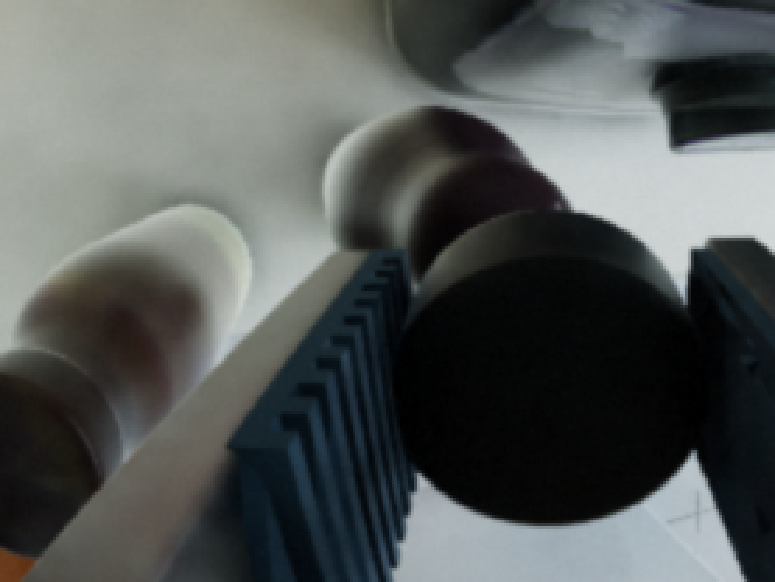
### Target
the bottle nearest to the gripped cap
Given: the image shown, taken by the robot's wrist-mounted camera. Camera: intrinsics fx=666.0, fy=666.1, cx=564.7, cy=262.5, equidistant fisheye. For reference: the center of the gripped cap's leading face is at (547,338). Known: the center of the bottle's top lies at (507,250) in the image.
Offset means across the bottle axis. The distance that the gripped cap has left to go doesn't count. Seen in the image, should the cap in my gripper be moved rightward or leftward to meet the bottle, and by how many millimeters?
Rightward, 2.1 mm
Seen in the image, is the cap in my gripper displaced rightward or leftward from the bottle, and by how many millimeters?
Leftward, 2.1 mm
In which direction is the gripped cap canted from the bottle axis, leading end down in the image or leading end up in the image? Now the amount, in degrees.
12 degrees up
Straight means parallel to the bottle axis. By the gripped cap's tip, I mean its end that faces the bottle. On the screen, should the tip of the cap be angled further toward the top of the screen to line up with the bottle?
No
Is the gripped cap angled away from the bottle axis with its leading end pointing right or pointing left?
Right
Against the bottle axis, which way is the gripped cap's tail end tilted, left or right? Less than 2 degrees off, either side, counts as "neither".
Left
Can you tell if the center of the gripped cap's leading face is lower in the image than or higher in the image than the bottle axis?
Lower
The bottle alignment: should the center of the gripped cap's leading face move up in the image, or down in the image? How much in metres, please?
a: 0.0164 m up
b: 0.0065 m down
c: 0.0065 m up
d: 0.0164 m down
c
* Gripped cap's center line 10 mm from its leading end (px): (549,386)
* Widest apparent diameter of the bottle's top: 146 px
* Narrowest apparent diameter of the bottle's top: 137 px
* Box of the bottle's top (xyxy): [435, 178, 574, 321]
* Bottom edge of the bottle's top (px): (508,322)
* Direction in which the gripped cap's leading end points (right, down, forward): [-0.05, -0.38, 0.92]
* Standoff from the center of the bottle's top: 0.0231 m
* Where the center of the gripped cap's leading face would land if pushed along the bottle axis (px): (493,295)
